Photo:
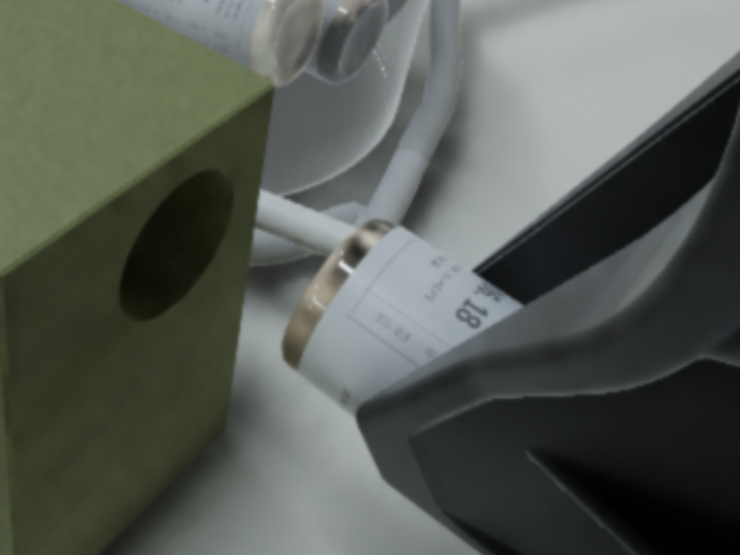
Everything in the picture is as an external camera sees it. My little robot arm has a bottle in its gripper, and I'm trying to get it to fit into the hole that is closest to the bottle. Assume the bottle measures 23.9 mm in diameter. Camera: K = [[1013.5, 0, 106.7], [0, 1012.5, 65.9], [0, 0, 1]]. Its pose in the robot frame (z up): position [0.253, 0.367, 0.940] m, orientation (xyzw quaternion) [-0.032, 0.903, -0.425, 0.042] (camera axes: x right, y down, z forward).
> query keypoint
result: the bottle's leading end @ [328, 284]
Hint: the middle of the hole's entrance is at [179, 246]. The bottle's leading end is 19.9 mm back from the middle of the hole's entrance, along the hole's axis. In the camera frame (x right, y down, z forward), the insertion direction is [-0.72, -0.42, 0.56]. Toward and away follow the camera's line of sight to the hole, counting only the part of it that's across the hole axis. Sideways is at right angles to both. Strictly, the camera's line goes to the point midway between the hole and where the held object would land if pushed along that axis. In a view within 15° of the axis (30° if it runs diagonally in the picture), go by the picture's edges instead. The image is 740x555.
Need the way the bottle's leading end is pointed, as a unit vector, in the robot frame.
[0.79, -0.61, 0.11]
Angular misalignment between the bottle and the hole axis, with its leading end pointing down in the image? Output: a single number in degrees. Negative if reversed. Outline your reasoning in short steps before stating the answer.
Leading end at [328, 284]
10 mm back along its center line: [393, 330]
If it were straight, that would be at [393, 326]
The difference has a component of 3.7 px down in the image
At about 7.77 px/mm, that's 3.7 / 7.77 = 0.5 mm
Its tail end leans asin(0.5 / 10) = 3° that way, so its leading end points up in the image
Answer: -3
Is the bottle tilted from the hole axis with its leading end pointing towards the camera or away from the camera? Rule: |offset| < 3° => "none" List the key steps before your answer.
Leading end at [328, 284]
10 mm back along its center line: [393, 330]
If it were straight, that would be at [393, 326]
The difference has a component of 2.0 px away from the camera
At about 1.94 px/mm, that's 2.0 / 1.94 = 1.0 mm
Its tail end leans asin(1.0 / 10) = 6° that way, so its leading end points towards the camera
Answer: towards
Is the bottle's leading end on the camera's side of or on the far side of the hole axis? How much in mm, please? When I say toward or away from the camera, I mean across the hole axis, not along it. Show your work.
Leading end at [328, 284], hole at [179, 246]
Gap along the axis ≈ 19.9 mm
Pushed straight in, it lands at [213, 211]
Its miss has a component of 10.2 px away from the camera
Scale that way ≈ 2.99 px/mm
Offset = 10.2 / 2.99 = 3.4 mm
Answer: far side, 3.4 mm
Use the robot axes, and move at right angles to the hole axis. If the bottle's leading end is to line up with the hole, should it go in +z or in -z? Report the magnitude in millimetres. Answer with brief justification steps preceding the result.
Move down in the image ≈ 6.8 mm, along [0.52, 0.65, -0.56]
Move away from the camera ≈ -3.4 mm, along [-0.35, -0.44, -0.83]
z: 6.8 × -0.56 + -3.4 × -0.83 = -1.0 mm
Answer: -z, 1.0 mm
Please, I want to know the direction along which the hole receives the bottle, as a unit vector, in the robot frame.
[0.78, -0.62, 0.00]
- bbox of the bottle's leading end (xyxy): [275, 211, 378, 357]
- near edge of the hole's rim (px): [144, 225]
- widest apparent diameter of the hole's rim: 175 px
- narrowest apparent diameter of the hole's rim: 75 px
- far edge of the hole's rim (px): [209, 264]
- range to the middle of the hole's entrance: 14.6 cm
